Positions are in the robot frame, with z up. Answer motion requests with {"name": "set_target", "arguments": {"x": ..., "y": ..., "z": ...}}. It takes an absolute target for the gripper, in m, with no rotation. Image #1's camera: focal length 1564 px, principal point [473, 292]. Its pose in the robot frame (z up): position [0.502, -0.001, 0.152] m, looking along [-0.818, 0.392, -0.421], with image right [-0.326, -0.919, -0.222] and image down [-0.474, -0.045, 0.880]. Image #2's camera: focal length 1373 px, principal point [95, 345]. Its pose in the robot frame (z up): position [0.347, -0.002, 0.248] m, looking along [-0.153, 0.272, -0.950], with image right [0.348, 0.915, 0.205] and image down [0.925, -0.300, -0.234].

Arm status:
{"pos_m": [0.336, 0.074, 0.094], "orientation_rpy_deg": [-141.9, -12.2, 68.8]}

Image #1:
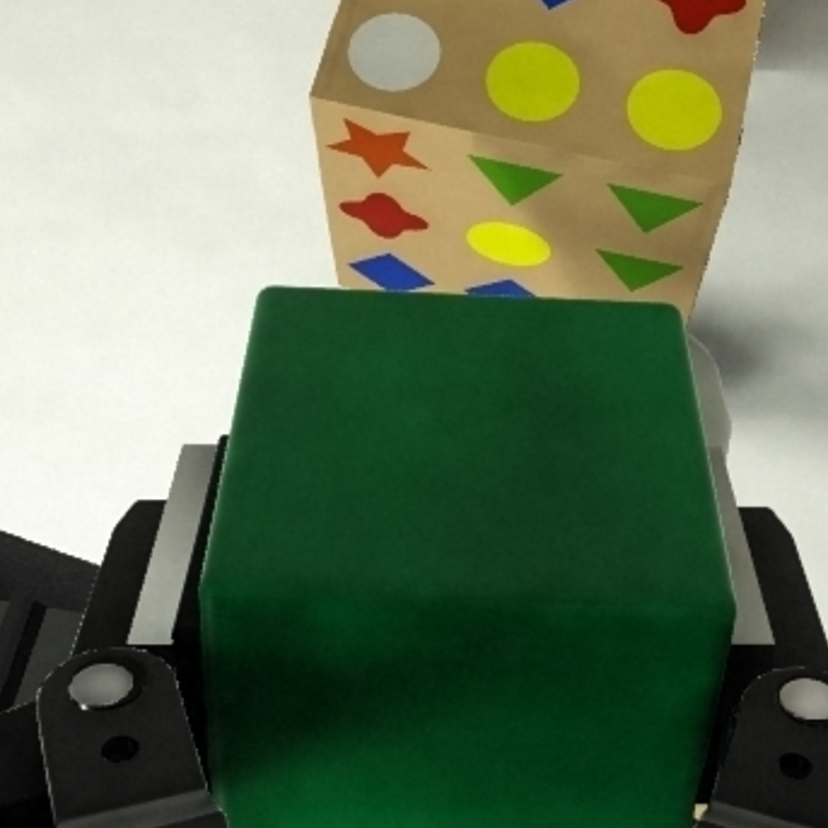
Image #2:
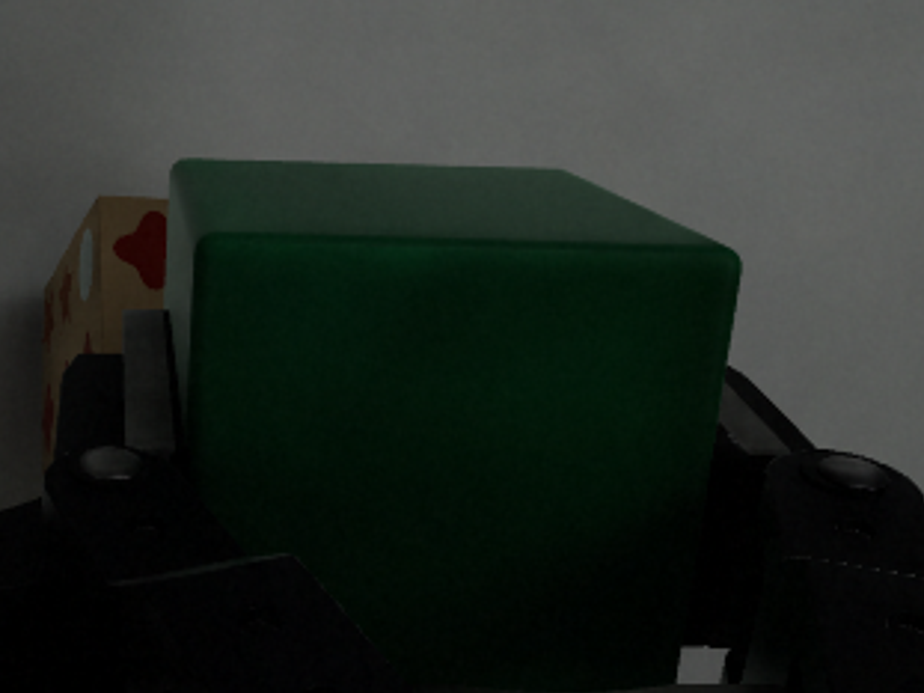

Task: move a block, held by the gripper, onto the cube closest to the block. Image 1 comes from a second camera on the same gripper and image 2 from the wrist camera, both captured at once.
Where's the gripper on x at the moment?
0.336 m

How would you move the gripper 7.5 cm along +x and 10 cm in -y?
{"name": "set_target", "arguments": {"x": 0.411, "y": -0.026, "z": 0.094}}
